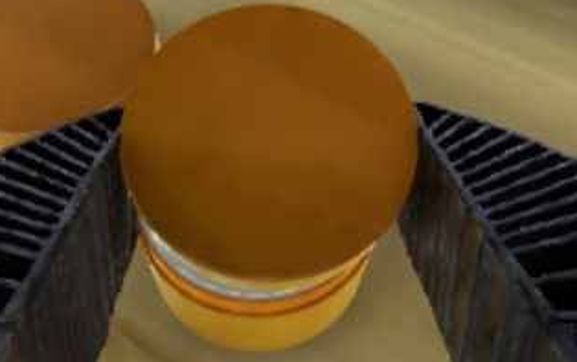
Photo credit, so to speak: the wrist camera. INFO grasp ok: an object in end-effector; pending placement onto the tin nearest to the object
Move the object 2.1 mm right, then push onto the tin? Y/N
No. That move goes the wrong way. Tilt the object's upper end 15° farther from the camera, pivoting on its leading end. Move the object 2.1 mm left. Then guide it straight on.
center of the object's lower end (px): (268, 153)
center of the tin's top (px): (257, 183)
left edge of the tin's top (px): (134, 183)
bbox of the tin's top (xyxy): [134, 90, 379, 299]
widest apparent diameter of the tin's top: 245 px
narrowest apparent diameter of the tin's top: 208 px
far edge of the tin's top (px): (258, 89)
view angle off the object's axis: 20°
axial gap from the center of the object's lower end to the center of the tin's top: 11.1 mm
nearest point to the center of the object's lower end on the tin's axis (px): (257, 152)
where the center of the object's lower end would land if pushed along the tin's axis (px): (267, 183)
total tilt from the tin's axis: 15°
